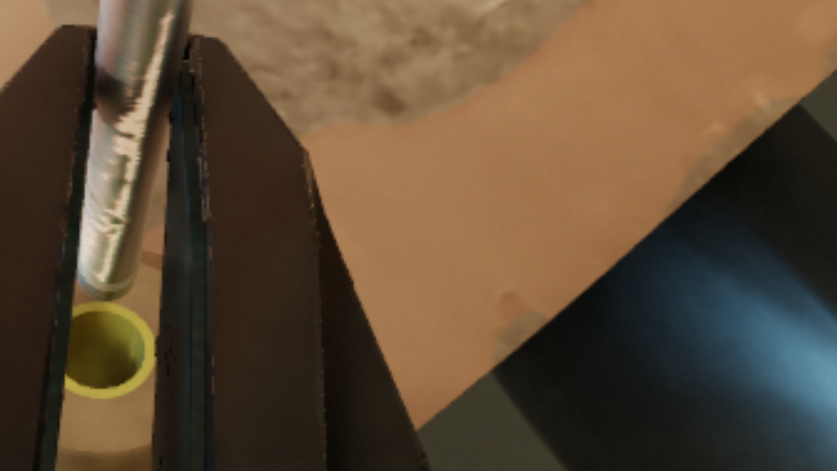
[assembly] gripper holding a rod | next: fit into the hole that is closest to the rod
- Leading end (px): (106, 270)
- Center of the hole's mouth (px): (100, 349)
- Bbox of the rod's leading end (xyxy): [76, 240, 137, 301]
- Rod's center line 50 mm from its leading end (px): (125, 149)
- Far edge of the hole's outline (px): (104, 310)
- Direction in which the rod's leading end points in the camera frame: [-0.08, 0.43, 0.90]
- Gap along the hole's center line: 13.7 mm
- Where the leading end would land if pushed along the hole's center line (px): (99, 338)
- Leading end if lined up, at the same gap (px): (107, 281)

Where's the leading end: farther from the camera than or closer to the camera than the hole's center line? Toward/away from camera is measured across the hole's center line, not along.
Farther

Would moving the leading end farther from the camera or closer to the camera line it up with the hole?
Closer

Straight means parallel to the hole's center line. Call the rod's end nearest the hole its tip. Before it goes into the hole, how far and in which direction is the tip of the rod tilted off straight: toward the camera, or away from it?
24° away from the camera

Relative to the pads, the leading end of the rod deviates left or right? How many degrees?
Right, 1 degree
